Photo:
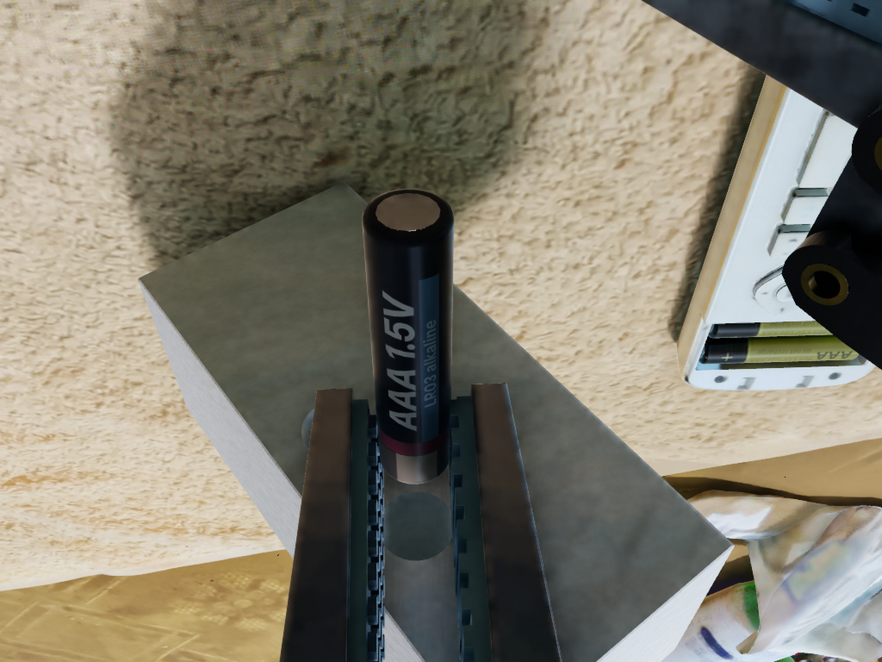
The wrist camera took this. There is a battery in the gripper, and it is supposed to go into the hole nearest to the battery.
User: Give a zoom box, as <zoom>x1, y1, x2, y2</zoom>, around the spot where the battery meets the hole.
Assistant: <zoom>210, 232, 640, 662</zoom>
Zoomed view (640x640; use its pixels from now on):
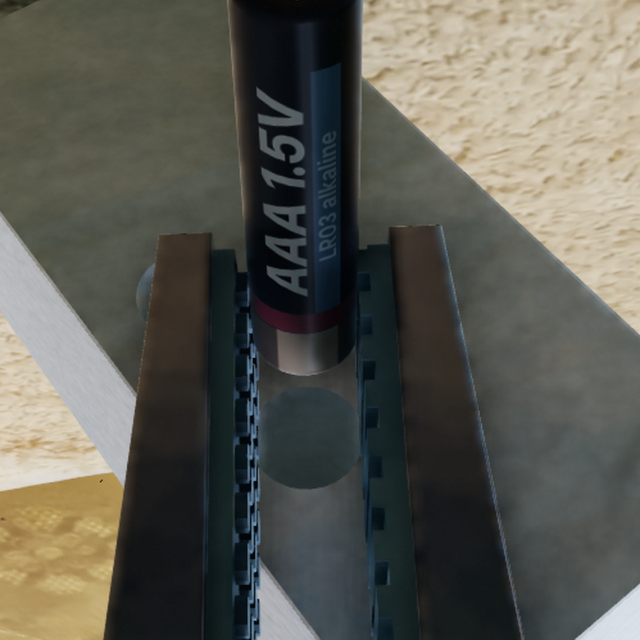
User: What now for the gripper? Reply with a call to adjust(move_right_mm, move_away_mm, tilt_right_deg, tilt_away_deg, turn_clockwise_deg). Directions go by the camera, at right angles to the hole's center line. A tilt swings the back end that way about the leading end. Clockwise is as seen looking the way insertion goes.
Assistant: adjust(-0.2, 0.0, 0, -6, 0)
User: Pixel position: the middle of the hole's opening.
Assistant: [307, 436]
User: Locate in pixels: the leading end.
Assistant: [305, 342]
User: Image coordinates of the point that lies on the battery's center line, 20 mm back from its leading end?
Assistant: [301, 200]
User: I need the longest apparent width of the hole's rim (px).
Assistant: 113
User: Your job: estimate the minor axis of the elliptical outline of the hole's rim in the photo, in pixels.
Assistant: 102
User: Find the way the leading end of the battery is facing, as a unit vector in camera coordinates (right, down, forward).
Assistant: [0.00, 0.73, 0.68]
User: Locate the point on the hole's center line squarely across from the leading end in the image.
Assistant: [303, 343]
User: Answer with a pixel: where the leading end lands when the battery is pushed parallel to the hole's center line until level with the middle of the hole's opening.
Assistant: [308, 436]
